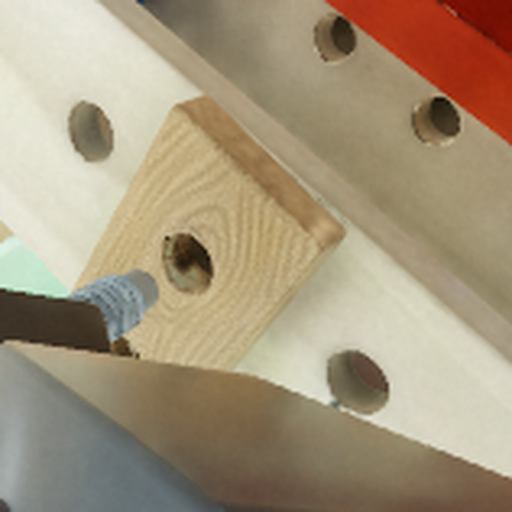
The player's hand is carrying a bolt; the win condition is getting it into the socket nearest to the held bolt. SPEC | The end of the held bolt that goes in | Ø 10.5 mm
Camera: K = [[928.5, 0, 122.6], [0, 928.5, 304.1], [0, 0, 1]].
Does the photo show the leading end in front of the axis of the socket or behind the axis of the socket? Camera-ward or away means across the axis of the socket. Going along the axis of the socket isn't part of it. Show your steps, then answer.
Leading end at (141, 289), socket at (185, 264)
Gap along the axis ≈ 15.5 mm
Pushed straight in, it lands at (191, 261)
Its miss has a component of 6.0 px toward the viewer
Scale that way ≈ 3.5 px/mm
Offset = 6.0 / 3.5 = 1.7 mm
=> In front

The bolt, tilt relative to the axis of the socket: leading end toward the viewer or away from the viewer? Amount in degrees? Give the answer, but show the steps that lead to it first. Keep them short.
Leading end at (141, 289)
10 mm back along its center line: (113, 305)
If it were straight, that would be at (106, 308)
The difference has a component of 6.7 px toward the viewer
At about 3.47 px/mm, that's 6.7 / 3.47 = 1.9 mm
Its tail end leans asin(1.9 / 10) = 11° that way, so its leading end points away from the viewer
=> Away, 11 degrees

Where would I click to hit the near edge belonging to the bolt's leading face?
(157, 280)

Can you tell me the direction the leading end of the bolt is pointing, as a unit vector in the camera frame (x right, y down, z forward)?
[0.53, -0.32, 0.78]
